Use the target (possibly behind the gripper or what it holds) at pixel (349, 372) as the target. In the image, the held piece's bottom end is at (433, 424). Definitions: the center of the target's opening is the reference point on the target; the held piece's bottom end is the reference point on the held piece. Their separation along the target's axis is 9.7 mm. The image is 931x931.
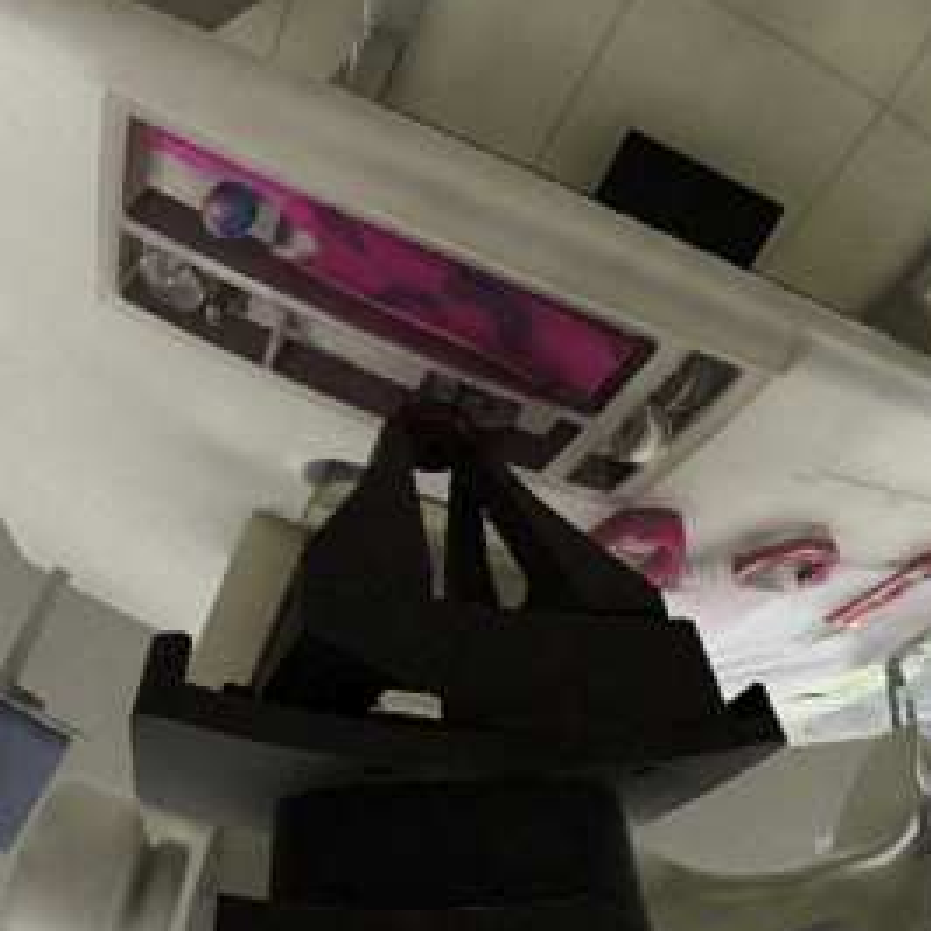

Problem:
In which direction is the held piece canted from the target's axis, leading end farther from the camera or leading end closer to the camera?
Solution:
Farther
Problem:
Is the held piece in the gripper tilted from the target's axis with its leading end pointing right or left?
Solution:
Left
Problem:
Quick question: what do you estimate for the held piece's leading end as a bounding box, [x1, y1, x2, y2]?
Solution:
[395, 397, 471, 449]
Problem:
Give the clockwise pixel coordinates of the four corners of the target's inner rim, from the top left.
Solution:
(286, 308), (440, 373), (406, 426), (268, 369)
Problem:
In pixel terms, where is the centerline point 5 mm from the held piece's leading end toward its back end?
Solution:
(433, 438)
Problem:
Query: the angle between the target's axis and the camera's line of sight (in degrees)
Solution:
52°
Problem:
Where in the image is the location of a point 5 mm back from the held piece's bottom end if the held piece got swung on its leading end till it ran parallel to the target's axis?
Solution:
(429, 439)
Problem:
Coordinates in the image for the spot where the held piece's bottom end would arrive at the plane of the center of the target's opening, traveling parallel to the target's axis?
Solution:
(439, 397)
